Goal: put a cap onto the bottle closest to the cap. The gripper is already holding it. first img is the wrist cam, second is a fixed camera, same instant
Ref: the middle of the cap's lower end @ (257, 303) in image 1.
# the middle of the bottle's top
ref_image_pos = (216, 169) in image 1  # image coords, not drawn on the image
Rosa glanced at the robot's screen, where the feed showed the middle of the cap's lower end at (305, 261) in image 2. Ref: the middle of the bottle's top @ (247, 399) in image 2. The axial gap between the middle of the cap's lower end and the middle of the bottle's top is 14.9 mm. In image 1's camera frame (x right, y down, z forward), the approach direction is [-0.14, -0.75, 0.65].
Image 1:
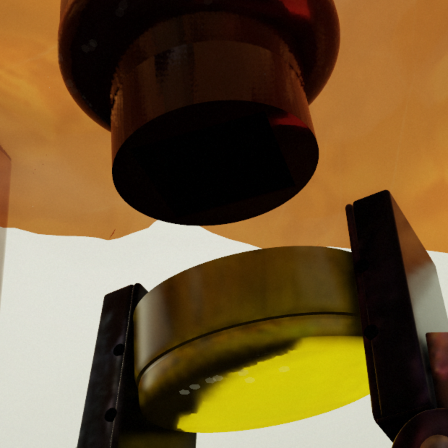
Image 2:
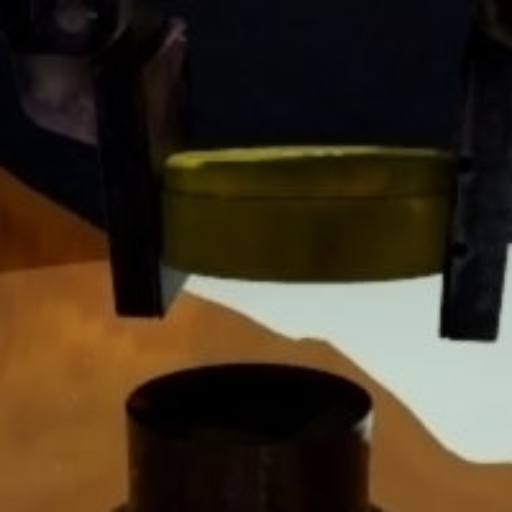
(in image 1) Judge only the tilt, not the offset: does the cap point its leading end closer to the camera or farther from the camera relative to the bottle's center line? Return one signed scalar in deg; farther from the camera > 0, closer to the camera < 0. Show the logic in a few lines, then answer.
If it were straight, the cap would be seen about 64° from end-on
It's seen about 69° from end-on
Its tail end leans 69 - 64 = 5° farther from the camera, so its leading end points closer to the camera
=> -5
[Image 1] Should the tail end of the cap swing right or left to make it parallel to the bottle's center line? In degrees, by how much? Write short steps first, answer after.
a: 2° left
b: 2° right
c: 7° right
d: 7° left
Leading end at (257, 303)
10 mm back along its center line: (268, 364)
If it were straight, that would be at (265, 362)
The difference has a component of 2.1 px right
At about 6.5 px/mm, that's 2.1 / 6.5 = 0.3 mm
Its tail end leans asin(0.3 / 10) = 2° that way, so its leading end points left
=> a
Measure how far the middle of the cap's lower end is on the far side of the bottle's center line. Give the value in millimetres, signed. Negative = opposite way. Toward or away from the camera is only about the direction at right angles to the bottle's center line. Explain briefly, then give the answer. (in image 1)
Image 1: leading end at (257, 303), bottle at (216, 169)
Image 2: leading end at (305, 261), bottle at (247, 399)
Let g be the gap along the axis, d the offset away from image 1's camera, and s the offset to the right in image 1
s ≈ 3.4 mm
In image 1 it looks 22.2 mm out along the axis: 0.81 g + 0.59 d - 0.01 s = 22.2
In image 2 it looks 8.0 mm across the axis (right is positive): 0.62 d - 0.79 s = 8.0
Solving: g = 14.9 mm, d = 17.2 mm
=> +17.2
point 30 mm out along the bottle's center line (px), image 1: (239, 352)
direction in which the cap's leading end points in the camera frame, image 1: [-0.17, -0.79, 0.58]
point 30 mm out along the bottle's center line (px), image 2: (248, 169)
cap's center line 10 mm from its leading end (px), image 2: (309, 188)
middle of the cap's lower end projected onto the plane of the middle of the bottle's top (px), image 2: (302, 362)
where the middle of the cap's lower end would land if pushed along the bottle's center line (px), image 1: (245, 224)
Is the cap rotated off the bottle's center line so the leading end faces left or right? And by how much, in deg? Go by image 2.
1° left
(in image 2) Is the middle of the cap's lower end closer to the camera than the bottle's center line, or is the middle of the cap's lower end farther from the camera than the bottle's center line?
farther
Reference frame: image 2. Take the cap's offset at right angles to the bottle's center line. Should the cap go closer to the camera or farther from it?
Closer
